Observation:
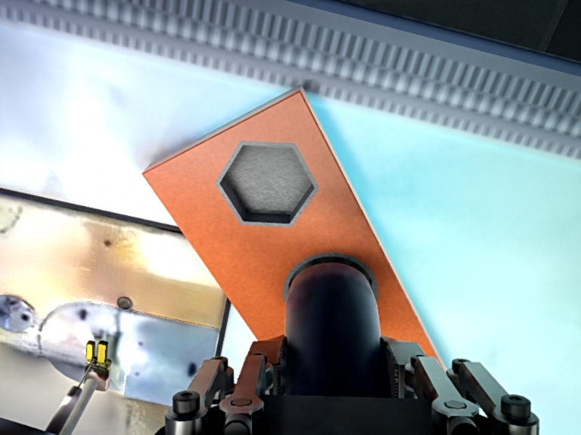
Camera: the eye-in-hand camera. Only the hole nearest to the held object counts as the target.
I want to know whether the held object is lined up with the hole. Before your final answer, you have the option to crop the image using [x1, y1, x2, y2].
[230, 210, 450, 430]
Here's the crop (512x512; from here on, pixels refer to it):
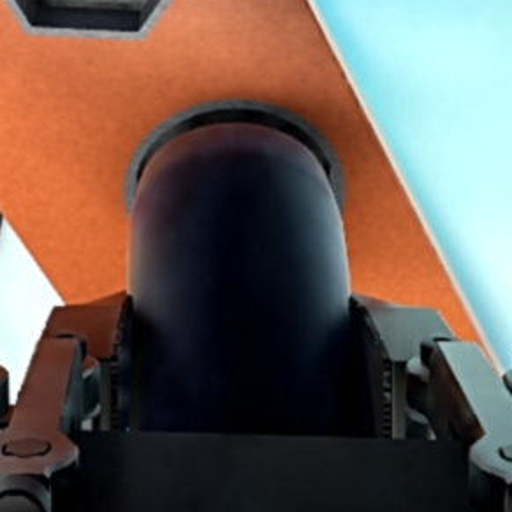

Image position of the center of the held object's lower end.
(232, 190)

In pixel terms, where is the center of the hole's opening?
(234, 194)

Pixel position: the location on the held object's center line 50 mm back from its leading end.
(242, 384)

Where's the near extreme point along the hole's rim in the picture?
(229, 108)

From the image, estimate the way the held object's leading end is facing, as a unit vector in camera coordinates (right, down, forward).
[0.03, -0.57, 0.82]

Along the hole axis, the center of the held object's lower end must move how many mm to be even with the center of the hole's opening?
3 mm

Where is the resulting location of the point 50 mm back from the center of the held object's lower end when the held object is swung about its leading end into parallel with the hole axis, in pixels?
(240, 354)

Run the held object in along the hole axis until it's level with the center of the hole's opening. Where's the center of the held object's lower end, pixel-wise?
(232, 183)

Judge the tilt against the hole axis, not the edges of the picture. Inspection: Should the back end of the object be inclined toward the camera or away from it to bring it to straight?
The back end should be inclined 9° toward the camera.

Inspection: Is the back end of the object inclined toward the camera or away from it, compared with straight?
The back end is inclined 9° away from the camera.

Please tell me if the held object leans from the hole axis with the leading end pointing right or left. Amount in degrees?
0°

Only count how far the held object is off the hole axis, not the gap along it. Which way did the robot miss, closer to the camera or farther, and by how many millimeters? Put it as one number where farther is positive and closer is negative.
-3 mm

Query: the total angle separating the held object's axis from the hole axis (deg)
9°
